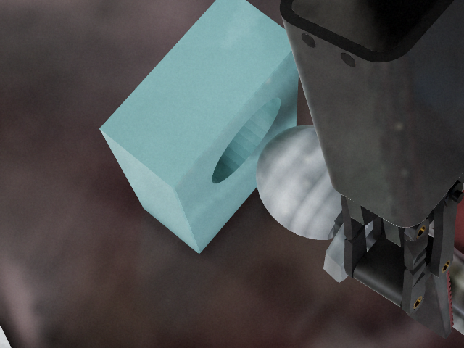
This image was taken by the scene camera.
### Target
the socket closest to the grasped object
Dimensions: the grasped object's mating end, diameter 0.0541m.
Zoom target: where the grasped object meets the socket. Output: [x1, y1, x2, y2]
[160, 30, 380, 250]
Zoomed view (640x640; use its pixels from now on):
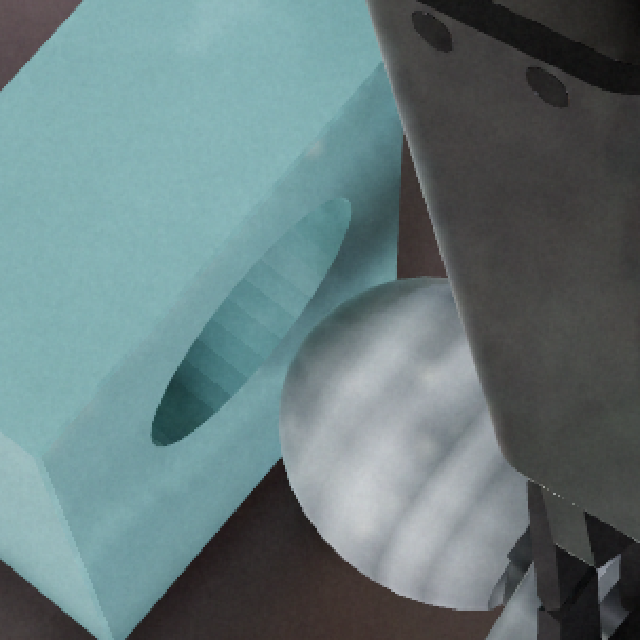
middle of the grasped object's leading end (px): (312,335)
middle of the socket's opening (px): (252,323)
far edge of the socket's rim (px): (278,343)
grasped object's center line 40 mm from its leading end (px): (491,474)
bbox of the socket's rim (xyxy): [151, 198, 351, 446]
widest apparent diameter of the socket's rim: 311 px
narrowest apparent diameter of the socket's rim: 69 px
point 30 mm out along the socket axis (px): (384,426)
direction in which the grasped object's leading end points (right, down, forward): [-0.76, -0.61, 0.25]
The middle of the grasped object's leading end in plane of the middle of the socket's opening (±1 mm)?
no
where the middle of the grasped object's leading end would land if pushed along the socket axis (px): (266,300)
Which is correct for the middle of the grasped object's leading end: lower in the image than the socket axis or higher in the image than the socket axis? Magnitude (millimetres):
higher, 4.9 mm
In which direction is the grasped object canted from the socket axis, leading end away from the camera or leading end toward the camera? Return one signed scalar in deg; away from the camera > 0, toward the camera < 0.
2
